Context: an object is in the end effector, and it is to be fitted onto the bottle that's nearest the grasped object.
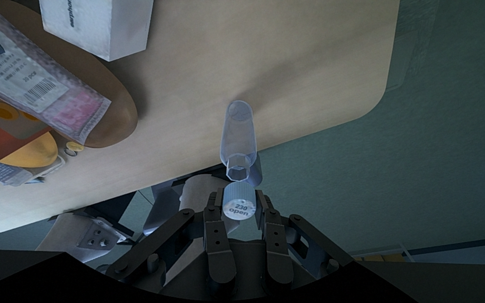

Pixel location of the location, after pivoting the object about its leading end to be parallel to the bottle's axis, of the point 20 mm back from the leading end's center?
(239, 209)

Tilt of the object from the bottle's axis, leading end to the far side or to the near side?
far side

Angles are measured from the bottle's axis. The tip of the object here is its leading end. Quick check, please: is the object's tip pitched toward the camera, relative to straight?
No

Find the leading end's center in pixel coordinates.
(239, 192)

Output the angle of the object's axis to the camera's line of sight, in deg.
47°

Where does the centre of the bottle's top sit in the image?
(238, 173)

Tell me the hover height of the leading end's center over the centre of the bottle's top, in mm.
25 mm

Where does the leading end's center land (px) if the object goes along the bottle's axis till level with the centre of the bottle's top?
(239, 175)

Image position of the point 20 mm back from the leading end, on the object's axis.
(239, 208)

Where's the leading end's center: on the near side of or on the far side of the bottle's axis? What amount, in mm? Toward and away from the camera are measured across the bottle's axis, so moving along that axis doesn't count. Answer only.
far side, 2 mm
